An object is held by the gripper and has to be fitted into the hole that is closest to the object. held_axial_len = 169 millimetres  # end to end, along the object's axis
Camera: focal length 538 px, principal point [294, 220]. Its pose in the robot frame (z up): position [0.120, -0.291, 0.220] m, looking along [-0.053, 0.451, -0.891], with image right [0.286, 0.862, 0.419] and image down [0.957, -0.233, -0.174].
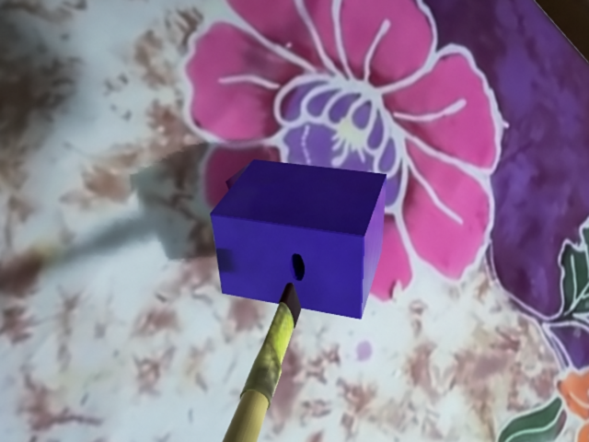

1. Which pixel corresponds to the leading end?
[294, 295]
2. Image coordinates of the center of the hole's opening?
[297, 267]
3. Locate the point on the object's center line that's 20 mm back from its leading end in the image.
[277, 340]
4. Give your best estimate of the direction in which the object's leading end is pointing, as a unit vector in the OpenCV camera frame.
[0.22, -0.47, 0.86]
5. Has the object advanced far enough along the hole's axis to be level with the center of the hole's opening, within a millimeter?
no
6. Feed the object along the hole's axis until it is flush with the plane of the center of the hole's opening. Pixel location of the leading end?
[310, 261]
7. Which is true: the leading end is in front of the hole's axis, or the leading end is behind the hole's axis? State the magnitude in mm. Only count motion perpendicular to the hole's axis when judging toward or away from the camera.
4.7 mm in front
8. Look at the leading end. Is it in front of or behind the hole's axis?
in front
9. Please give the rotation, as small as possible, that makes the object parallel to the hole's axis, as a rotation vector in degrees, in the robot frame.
[6, 4, 0]
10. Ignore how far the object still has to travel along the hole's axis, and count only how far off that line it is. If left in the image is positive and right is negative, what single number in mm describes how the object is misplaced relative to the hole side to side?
-2.9 mm
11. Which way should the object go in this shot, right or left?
It should go left.
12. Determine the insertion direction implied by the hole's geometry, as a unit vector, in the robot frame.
[-0.47, 0.74, -0.48]
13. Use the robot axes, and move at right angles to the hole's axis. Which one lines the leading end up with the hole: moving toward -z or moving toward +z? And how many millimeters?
4.8 mm -z
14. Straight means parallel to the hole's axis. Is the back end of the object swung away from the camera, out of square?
No
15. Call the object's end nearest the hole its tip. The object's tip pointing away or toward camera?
away
